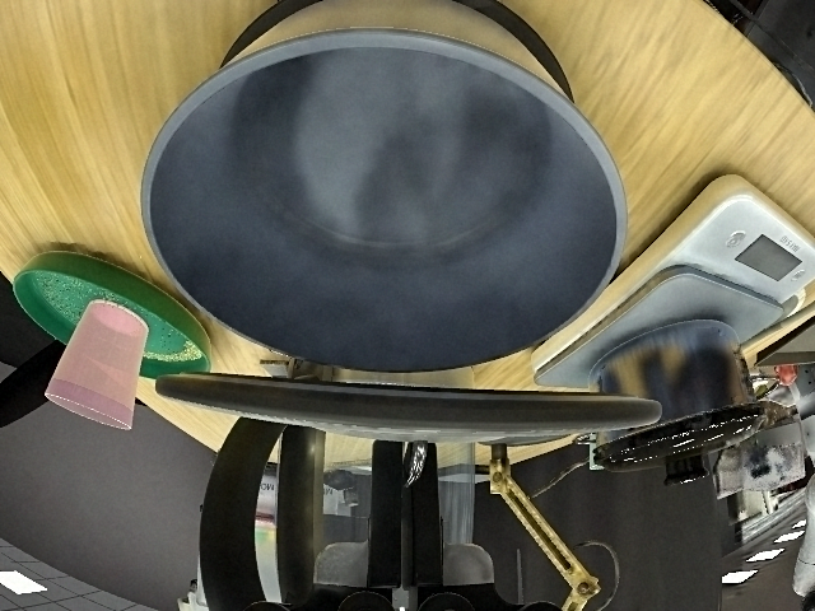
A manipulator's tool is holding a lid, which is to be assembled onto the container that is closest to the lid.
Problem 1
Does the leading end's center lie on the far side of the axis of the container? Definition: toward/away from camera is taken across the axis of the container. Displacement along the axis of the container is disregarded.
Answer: Yes
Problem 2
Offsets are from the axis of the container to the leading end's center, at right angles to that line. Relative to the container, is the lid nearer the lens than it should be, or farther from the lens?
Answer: Farther
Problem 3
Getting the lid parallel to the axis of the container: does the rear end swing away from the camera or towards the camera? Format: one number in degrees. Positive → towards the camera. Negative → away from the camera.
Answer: 16
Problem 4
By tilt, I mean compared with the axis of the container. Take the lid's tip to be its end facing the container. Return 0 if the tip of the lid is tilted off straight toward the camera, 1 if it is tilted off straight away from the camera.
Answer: 0
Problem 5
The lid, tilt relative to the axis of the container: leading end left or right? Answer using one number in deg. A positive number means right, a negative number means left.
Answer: 1
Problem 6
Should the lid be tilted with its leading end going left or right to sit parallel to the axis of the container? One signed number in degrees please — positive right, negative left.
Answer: -1
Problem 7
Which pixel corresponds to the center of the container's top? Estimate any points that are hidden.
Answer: [378, 283]
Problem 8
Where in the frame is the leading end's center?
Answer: [408, 400]
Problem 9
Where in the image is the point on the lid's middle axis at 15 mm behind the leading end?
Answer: [405, 457]
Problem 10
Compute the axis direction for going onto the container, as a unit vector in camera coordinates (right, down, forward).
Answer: [0.02, -0.85, 0.52]
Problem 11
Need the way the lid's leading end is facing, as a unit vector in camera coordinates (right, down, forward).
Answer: [0.05, -0.96, 0.27]
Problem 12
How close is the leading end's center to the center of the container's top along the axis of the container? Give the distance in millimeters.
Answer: 24.5 mm
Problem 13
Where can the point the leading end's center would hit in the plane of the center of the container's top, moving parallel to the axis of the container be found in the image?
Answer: [410, 318]
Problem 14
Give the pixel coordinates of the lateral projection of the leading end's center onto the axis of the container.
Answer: [371, 376]
